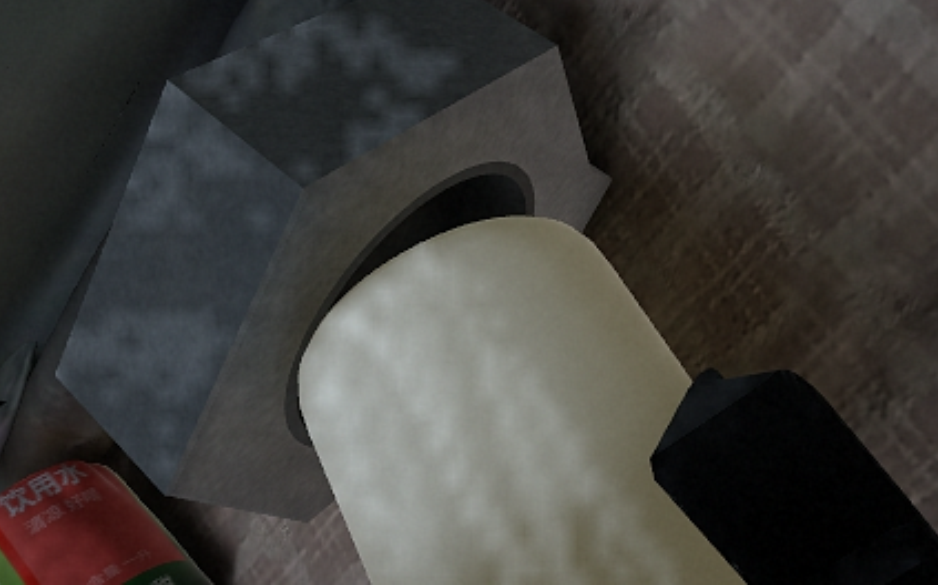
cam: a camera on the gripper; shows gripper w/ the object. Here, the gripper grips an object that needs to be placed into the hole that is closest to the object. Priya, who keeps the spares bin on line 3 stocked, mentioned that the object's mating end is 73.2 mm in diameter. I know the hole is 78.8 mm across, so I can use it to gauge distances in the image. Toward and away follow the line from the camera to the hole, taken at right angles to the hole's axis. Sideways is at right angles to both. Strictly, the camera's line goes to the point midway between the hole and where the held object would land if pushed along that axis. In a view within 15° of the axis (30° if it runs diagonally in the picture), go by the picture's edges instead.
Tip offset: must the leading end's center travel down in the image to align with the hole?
Yes
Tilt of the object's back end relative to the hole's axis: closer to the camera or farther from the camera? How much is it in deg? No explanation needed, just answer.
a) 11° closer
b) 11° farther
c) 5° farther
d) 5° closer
d
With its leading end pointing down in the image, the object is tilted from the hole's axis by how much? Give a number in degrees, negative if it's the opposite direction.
-20
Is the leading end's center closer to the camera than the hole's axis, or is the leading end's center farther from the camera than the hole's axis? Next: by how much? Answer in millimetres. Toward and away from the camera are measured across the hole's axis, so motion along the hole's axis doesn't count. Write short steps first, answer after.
Leading end at (442, 310), hole at (421, 309)
Gap along the axis ≈ 13.4 mm
Pushed straight in, it lands at (400, 276)
Its miss has a component of 37.5 px closer to the camera
Scale that way ≈ 1.77 px/mm
Offset = 37.5 / 1.77 = 21.2 mm
So: Closer, 21.2 mm
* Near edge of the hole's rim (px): (362, 262)
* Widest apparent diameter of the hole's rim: 322 px
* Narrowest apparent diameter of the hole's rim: 131 px
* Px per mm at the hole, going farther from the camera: 1.6
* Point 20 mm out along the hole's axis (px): (480, 357)
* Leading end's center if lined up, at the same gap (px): (461, 341)
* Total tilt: 20°
